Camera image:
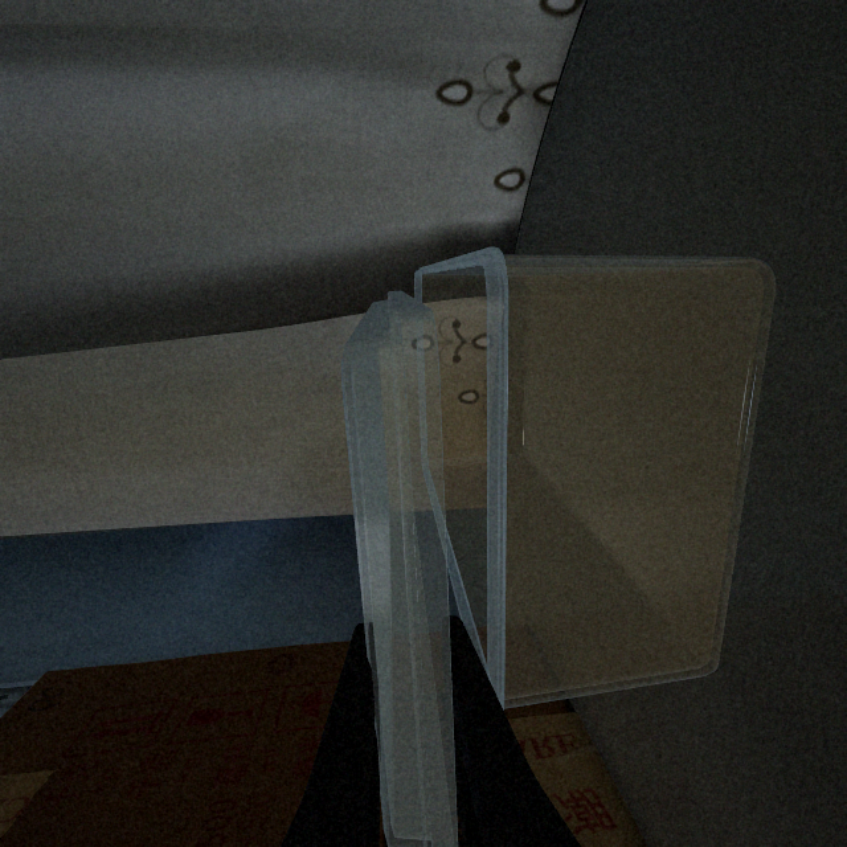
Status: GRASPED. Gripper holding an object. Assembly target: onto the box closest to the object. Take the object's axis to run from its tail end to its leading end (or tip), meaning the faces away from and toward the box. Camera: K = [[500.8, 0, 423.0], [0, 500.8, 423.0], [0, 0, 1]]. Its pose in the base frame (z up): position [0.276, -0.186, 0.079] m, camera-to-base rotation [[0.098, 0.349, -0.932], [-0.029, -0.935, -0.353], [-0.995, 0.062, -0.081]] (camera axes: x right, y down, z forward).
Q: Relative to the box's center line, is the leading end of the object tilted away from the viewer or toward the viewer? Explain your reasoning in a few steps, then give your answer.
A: If it were straight, the object would be seen about 86° from end-on
It's seen about 88° from end-on
Its tail end leans 88 - 86 = 2° away from the viewer, so its leading end points toward the viewer
Final answer: Toward

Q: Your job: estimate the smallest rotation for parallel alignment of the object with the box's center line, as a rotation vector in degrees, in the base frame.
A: [-1, 1, 0]

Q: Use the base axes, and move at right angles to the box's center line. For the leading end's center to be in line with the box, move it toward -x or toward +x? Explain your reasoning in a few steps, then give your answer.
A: Move toward the bottom of the picture ≈ -17.3 mm, along [0.39, -0.92, 0.00]
Move away from the viewer ≈ 15.2 mm, along [-0.92, -0.39, 0.00]
x: -17.3 × 0.39 + 15.2 × -0.92 = -20.7 mm
Final answer: -x

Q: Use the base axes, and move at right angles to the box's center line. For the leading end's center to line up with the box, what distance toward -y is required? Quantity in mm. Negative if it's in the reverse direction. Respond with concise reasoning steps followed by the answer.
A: Move toward the bottom of the picture ≈ -17.3 mm, along [0.39, -0.92, 0.00]
Move away from the viewer ≈ 15.2 mm, along [-0.92, -0.39, 0.00]
y: -17.3 × -0.92 + 15.2 × -0.39 = 10.0 mm
Final answer: -10.0

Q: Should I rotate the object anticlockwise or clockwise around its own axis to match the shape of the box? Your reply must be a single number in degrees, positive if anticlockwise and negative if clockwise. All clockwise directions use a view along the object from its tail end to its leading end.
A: 0

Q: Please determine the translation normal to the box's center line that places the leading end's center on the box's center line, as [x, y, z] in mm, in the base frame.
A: [-20.7, 10.1, 0.0]

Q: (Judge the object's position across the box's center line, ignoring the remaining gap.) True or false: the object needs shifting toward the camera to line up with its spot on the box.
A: False

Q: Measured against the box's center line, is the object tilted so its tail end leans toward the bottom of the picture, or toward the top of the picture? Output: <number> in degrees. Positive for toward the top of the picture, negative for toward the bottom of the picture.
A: 0

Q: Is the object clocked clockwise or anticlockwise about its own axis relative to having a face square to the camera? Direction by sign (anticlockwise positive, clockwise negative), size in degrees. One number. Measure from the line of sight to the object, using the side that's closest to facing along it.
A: -21

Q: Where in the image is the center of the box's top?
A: x=437, y=416

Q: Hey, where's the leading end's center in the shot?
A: x=418, y=467

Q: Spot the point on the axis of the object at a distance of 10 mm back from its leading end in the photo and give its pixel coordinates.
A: x=387, y=469

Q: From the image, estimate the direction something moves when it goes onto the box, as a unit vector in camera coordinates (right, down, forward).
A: [0.99, -0.06, 0.08]

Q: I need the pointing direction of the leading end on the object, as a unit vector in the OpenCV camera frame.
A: [1.00, -0.07, 0.05]

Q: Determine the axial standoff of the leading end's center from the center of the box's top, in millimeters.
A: 9.3 mm

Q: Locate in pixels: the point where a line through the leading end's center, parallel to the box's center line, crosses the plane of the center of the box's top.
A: x=446, y=465
